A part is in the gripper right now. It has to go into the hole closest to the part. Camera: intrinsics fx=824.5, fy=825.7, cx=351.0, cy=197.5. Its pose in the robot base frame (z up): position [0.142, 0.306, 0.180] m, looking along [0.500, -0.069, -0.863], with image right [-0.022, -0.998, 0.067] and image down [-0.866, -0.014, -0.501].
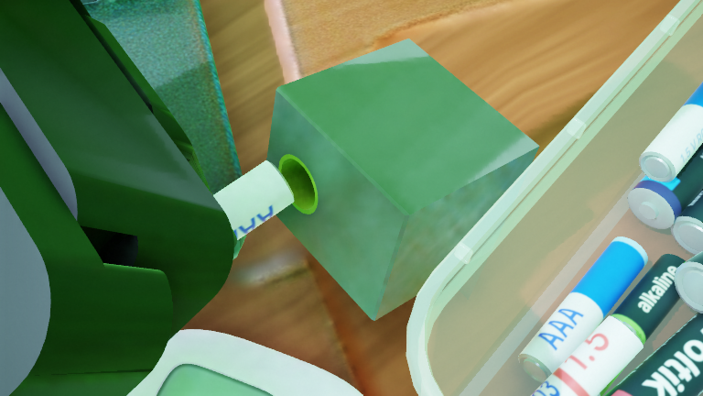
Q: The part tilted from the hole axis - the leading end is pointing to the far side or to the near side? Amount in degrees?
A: 19 degrees to the near side
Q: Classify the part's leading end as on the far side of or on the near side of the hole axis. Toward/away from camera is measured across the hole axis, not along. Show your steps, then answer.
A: Leading end at [281, 180], hole at [297, 184]
Gap along the axis ≈ 3.6 mm
Pushed straight in, it lands at [295, 173]
Its miss has a component of 2.2 px to the near side
Scale that way ≈ 2.36 px/mm
Offset = 2.2 / 2.36 = 0.9 mm
Answer: Near side
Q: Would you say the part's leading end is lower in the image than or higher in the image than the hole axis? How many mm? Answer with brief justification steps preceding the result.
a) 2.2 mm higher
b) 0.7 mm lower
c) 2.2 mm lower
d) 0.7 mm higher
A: Leading end at [281, 180], hole at [297, 184]
Gap along the axis ≈ 3.6 mm
Pushed straight in, it lands at [295, 173]
Its miss has a component of 10.6 px toward the top of the picture
Scale that way ≈ 4.8 px/mm
Offset = 10.6 / 4.8 = 2.2 mm
Answer: a
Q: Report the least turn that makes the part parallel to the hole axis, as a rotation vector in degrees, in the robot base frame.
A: [17, 12, 1]
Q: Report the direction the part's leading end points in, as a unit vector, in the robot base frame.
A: [0.57, -0.81, 0.14]
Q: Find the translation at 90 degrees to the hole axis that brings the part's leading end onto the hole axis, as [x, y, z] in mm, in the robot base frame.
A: [-1.4, -0.5, -1.8]
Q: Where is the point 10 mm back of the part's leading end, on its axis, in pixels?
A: [241, 207]
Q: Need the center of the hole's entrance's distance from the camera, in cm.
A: 17.3 cm
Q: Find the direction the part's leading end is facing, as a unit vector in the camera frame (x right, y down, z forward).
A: [0.80, -0.55, 0.22]
